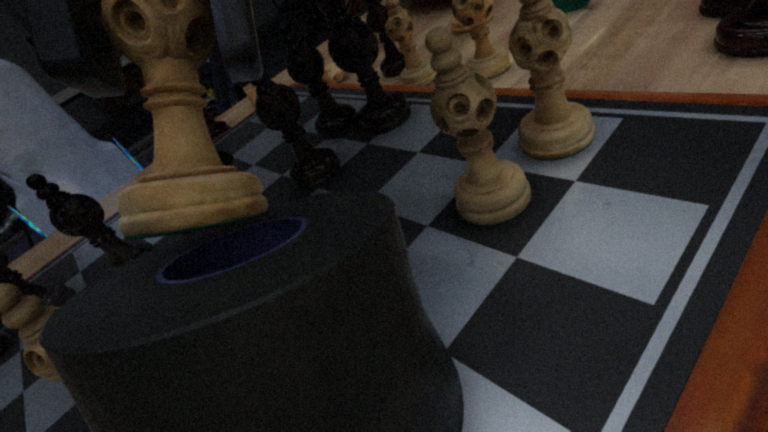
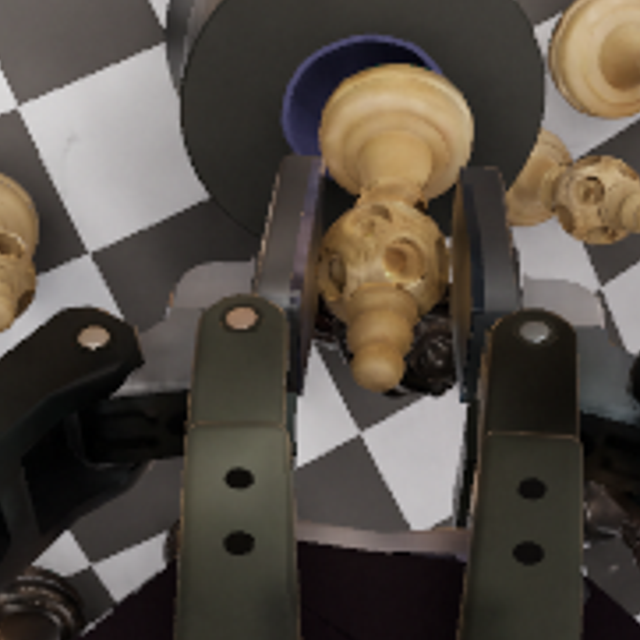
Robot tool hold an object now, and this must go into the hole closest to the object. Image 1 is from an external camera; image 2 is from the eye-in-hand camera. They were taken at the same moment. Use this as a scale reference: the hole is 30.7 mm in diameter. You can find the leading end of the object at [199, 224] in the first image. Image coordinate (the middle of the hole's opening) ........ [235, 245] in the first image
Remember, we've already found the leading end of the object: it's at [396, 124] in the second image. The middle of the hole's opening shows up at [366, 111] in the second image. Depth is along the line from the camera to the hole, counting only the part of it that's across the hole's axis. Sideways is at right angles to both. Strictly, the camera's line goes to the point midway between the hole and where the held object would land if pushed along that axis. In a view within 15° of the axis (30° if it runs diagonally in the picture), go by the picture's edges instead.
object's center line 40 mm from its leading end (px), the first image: [160, 31]
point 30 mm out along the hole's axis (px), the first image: [181, 111]
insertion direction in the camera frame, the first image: [0.27, 0.92, 0.28]
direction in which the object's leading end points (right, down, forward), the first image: [0.14, 0.98, 0.12]
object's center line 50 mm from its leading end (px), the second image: [386, 299]
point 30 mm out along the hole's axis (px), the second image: [385, 186]
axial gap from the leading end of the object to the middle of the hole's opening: 7 mm
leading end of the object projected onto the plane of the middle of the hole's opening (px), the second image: [391, 108]
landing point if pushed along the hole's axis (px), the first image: [212, 254]
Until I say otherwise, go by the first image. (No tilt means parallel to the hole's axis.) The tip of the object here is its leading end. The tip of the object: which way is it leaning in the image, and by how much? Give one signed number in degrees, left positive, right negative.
10°
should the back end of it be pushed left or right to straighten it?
left
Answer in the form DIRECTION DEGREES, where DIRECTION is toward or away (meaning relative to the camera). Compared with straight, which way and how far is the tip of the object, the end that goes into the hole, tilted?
toward 5
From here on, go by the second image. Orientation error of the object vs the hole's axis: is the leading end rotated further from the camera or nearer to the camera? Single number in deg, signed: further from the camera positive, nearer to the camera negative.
-4
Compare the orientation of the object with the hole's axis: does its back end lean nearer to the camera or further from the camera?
further
